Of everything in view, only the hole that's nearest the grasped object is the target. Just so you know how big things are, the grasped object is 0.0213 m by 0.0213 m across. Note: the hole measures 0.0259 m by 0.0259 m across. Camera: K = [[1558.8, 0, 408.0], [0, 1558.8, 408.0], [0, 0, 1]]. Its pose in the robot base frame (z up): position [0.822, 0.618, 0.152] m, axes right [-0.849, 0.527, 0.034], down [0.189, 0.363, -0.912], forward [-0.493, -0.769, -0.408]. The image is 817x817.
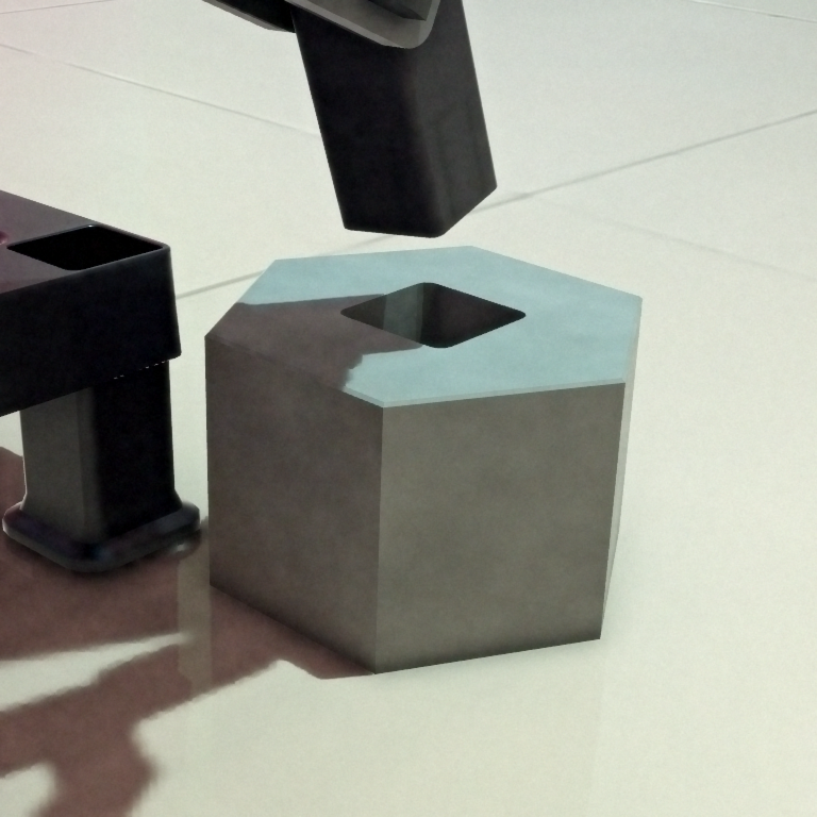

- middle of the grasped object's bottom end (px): [421, 207]
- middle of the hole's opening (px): [433, 313]
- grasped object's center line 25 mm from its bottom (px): [391, 73]
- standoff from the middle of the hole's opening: 21 mm
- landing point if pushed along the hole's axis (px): [416, 319]
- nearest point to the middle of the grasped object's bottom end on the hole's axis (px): [438, 202]
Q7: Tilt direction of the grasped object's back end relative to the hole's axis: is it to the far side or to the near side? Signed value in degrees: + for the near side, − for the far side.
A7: 7.6
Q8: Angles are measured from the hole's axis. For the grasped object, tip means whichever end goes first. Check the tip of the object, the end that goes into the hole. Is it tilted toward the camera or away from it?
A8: Away from it
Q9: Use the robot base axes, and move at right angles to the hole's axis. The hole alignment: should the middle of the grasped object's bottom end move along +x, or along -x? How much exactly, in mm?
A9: -x, 4 mm
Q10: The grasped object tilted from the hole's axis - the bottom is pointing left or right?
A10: right
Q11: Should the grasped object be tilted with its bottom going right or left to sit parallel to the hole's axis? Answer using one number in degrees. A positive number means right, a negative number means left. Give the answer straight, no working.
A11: -13.4
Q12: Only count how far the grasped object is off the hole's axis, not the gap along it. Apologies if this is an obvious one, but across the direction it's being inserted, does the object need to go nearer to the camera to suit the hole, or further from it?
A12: further
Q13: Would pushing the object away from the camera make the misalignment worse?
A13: No
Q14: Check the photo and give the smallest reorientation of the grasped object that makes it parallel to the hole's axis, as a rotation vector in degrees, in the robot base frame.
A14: [-1, -15, 0]
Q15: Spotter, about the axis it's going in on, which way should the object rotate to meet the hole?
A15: Clockwise
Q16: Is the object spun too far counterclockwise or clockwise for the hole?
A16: Counterclockwise
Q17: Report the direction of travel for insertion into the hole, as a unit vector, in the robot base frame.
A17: [0.00, 0.00, -1.00]
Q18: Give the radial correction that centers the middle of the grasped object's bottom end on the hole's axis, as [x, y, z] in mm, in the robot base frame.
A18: [-4.5, -1.3, 0.0]
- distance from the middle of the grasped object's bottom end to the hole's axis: 5 mm
